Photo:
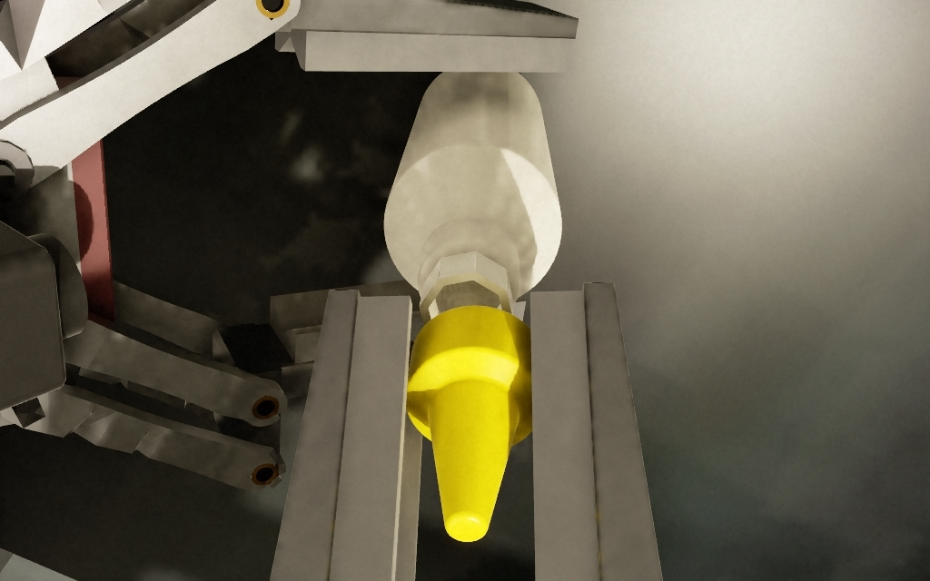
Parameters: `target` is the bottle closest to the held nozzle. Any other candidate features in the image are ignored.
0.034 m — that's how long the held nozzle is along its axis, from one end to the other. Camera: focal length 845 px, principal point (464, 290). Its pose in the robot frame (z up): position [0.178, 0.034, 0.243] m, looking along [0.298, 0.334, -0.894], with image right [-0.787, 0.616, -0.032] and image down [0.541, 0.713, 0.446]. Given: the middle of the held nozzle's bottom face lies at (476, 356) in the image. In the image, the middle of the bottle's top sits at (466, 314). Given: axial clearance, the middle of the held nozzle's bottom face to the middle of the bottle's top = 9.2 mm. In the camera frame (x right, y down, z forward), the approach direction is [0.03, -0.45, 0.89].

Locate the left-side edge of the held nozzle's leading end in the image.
(412, 352)

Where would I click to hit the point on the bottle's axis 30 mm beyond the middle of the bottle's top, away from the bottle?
(459, 422)

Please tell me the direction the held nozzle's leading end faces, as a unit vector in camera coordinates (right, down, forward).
[0.05, -0.55, 0.83]

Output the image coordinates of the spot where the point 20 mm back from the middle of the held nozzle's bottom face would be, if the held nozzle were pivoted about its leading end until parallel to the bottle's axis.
(473, 434)

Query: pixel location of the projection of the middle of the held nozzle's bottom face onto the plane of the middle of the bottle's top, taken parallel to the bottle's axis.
(478, 327)

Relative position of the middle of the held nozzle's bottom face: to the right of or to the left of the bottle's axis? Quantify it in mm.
2.0 mm right

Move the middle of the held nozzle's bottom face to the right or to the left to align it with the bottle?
left

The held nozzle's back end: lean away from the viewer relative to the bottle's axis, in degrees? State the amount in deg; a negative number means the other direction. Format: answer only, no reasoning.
+7.1

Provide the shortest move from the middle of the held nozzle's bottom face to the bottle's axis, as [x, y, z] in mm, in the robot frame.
[0.0, -3.1, 0.0]

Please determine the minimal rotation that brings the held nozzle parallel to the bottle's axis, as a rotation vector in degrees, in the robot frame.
[5, -5, 0]

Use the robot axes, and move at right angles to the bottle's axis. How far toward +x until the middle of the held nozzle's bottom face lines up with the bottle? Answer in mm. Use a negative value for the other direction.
0.0

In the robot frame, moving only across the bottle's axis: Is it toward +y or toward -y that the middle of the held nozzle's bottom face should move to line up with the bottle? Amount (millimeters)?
3.1 mm -y

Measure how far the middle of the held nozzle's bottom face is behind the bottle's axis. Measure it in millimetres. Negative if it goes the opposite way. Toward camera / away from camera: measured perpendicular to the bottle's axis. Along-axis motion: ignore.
+2.3

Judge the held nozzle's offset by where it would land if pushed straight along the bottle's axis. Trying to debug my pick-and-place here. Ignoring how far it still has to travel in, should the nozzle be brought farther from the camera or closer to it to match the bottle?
Closer
